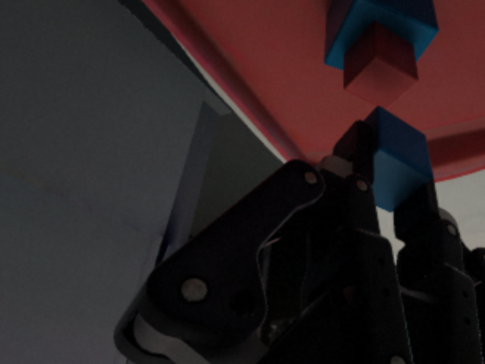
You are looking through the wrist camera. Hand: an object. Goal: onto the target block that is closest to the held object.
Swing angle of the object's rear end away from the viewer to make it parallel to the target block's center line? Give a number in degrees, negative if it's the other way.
+13
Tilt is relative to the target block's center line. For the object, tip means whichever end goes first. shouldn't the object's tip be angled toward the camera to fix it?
yes
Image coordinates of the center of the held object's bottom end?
[383, 139]
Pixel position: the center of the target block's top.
[380, 85]
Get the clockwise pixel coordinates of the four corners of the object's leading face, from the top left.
[377, 103], [426, 134], [388, 170], [340, 144]
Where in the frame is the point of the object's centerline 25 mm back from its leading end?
[385, 176]
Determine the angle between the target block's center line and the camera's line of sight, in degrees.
44°
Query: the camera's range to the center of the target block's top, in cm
20.7 cm
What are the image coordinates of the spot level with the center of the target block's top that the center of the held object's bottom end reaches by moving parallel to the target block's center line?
[380, 86]
